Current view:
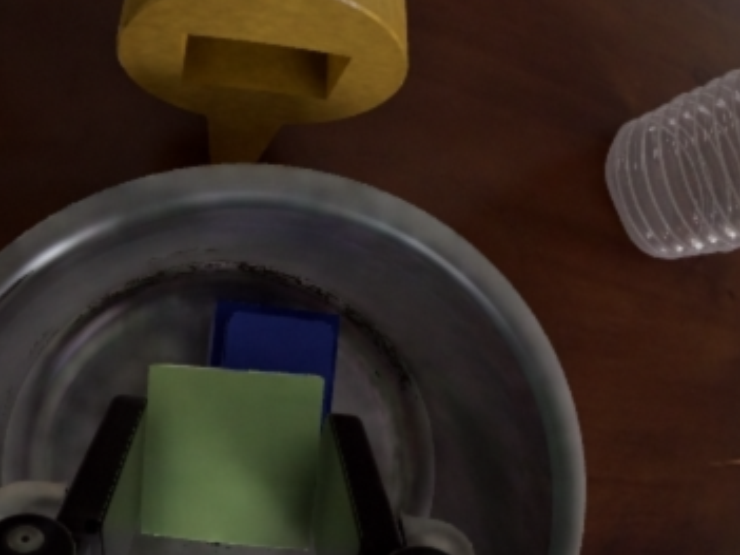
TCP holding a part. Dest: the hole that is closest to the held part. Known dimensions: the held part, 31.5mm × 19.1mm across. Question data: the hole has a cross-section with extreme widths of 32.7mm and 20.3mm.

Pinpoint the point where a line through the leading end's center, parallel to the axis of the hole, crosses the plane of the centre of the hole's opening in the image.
[263, 79]

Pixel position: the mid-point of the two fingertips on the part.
[234, 442]

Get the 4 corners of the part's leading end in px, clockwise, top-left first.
[148, 364], [170, 364], [318, 375], [324, 377]

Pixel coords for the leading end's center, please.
[239, 370]

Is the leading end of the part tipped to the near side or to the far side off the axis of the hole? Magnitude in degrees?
0°

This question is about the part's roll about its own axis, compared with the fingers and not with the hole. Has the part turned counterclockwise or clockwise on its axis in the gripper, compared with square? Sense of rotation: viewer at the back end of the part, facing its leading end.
Counterclockwise

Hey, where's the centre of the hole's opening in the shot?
[261, 68]

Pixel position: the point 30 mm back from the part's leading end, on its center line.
[228, 520]

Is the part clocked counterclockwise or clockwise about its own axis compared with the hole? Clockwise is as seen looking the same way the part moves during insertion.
Counterclockwise

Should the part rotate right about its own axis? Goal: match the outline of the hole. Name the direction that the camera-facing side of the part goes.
Yes

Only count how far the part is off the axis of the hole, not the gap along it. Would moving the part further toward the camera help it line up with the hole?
Yes

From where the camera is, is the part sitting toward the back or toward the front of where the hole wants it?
back
